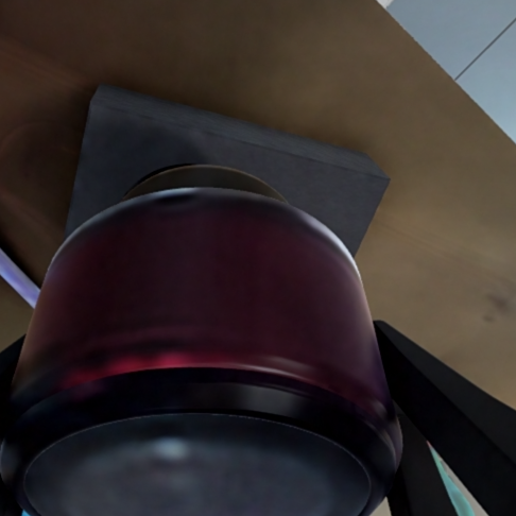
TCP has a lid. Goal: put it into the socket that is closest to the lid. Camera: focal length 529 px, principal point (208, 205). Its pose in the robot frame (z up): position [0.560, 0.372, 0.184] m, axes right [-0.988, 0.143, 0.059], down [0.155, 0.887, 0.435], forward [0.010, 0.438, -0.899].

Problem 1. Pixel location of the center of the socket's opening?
(189, 232)
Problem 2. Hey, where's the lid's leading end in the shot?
(205, 234)
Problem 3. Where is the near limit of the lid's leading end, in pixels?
(198, 160)
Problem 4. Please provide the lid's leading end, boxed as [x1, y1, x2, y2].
[116, 161, 295, 293]
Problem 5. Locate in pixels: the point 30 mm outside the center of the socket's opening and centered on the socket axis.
(191, 282)
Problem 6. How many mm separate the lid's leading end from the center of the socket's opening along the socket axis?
38 mm
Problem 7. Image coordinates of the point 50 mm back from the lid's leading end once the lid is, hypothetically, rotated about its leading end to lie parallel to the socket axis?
(220, 372)
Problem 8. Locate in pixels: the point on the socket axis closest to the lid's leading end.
(192, 298)
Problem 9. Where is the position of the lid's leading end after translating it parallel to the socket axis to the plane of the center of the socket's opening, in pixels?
(198, 177)
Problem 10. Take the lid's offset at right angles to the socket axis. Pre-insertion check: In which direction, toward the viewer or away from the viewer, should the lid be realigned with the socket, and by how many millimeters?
Away from the viewer, 20 mm
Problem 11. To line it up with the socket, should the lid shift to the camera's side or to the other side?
the other side
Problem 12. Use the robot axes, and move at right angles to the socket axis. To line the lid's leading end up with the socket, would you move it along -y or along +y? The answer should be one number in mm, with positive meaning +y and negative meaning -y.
19
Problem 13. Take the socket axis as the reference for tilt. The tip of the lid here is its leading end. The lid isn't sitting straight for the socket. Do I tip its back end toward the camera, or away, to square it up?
Toward
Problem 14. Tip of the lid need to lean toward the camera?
No
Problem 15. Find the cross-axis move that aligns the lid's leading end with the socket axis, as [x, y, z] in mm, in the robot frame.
[6.4, 19.4, 0.0]
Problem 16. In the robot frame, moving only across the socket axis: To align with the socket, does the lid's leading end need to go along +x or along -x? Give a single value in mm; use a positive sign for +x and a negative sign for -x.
6
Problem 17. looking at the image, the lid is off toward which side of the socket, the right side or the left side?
the right side
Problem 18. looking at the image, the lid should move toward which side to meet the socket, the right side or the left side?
the left side
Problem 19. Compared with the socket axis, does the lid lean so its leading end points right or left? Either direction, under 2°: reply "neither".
Right
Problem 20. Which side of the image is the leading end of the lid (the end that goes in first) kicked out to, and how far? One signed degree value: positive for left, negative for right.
-5°
